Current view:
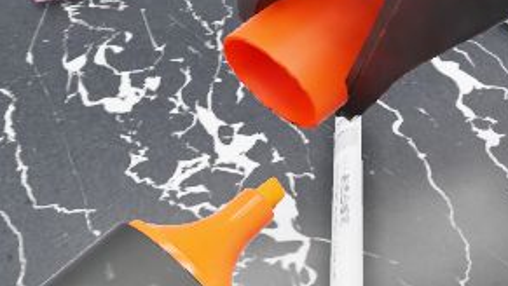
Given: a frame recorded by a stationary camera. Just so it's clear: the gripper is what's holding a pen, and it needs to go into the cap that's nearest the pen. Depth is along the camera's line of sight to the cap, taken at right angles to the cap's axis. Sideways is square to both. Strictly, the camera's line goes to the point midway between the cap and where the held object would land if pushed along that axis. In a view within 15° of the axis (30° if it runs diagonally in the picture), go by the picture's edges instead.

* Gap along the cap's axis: 14.1 mm
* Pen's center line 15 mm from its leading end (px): (226, 233)
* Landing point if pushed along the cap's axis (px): (328, 140)

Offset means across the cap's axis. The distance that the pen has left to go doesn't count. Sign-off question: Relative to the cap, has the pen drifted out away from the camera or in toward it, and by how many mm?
In toward the camera, 3.0 mm

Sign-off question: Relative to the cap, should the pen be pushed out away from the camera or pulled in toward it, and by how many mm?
Out away from the camera, 3.0 mm
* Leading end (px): (281, 183)

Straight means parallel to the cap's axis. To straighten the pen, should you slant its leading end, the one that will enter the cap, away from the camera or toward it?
toward
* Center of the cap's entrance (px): (269, 82)
